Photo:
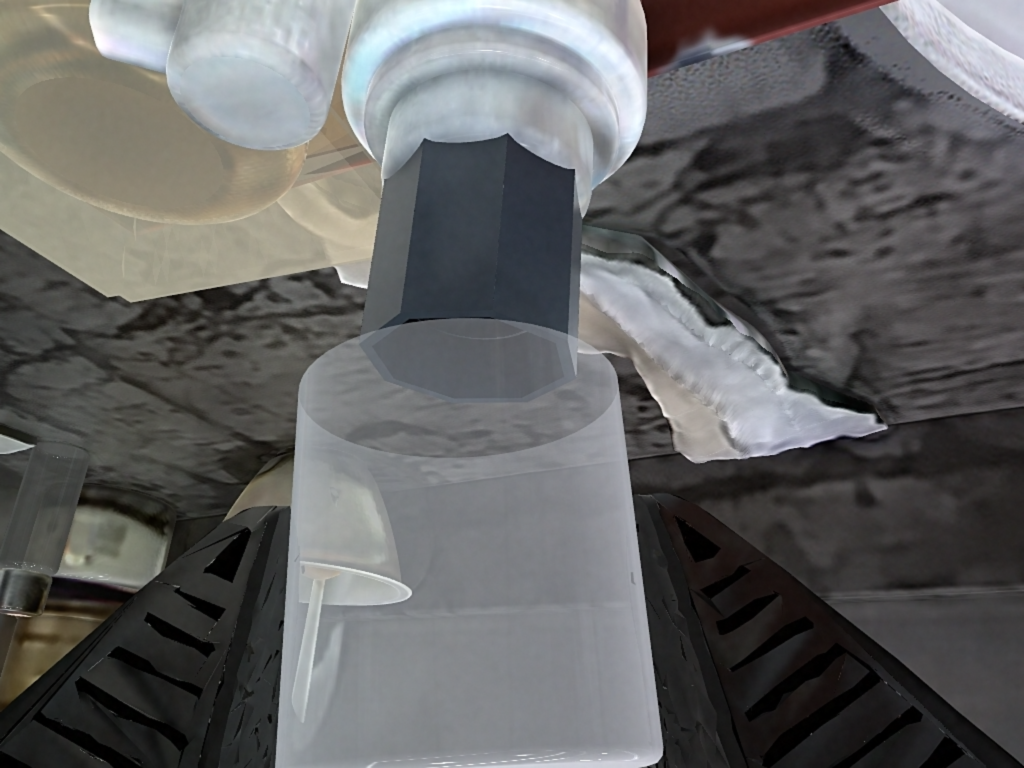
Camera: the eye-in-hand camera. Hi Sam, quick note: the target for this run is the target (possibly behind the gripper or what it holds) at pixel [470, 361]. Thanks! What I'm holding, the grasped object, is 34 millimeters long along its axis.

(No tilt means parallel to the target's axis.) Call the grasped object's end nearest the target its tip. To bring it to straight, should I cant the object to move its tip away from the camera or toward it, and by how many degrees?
Tip toward the camera, 3°
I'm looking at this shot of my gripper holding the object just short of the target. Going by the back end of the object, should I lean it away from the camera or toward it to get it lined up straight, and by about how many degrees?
Away from the camera, 3°
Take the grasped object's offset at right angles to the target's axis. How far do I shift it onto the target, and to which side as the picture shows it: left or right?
0.6 mm to the right
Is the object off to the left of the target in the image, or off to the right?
It's off to the left.
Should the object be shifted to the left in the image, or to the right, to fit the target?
It should be shifted to the right.
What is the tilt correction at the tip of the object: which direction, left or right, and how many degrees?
Right, 7°
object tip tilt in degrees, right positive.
-7
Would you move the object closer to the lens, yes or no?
No
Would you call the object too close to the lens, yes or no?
Yes
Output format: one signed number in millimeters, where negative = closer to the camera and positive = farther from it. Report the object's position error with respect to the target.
-12.7
